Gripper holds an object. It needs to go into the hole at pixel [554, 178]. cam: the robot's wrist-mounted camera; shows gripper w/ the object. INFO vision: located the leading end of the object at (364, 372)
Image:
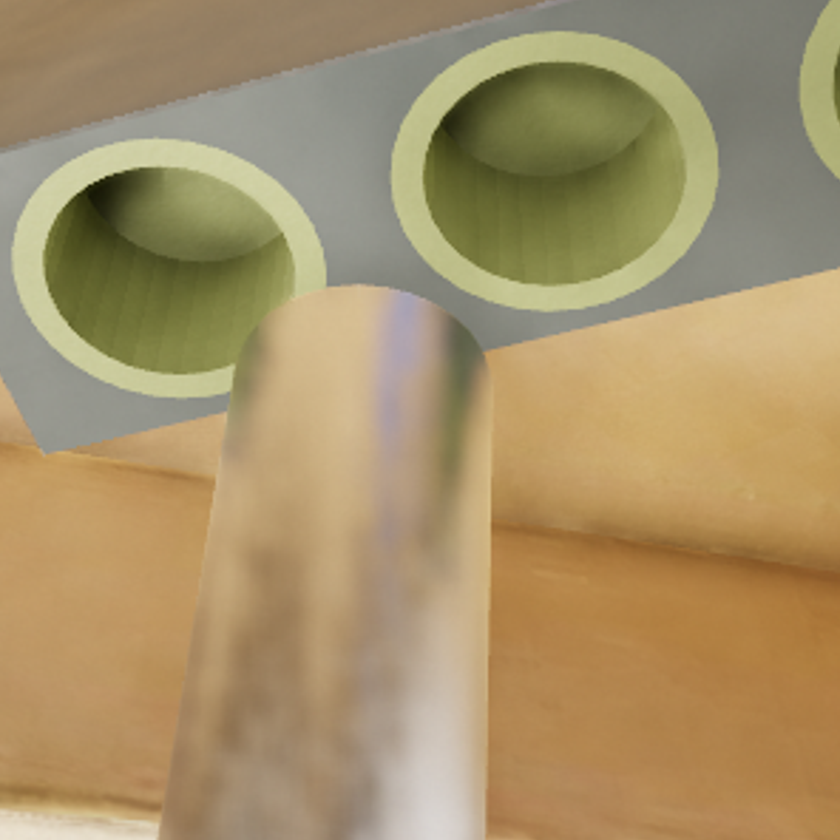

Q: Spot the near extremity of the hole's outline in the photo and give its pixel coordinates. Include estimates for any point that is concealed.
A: (556, 61)
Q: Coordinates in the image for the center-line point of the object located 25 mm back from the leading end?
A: (347, 563)
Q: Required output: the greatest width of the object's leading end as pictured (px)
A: 254
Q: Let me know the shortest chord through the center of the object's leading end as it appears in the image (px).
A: 182
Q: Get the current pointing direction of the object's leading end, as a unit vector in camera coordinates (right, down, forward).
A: [0.05, -0.66, 0.75]
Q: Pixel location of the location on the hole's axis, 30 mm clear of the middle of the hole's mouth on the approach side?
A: (567, 336)
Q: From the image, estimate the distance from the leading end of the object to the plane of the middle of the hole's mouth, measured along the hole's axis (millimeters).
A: 31
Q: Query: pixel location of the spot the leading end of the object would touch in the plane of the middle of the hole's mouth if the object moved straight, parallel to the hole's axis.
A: (374, 208)
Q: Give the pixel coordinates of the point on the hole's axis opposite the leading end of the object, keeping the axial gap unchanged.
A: (567, 340)
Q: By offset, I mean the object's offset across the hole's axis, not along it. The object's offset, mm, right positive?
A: -20 mm
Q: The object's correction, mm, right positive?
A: 20 mm
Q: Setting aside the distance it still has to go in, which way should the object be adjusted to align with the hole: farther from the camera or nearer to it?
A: Nearer
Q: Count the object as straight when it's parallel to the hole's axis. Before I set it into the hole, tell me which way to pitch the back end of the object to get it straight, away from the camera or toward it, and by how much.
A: Toward the camera by 6°
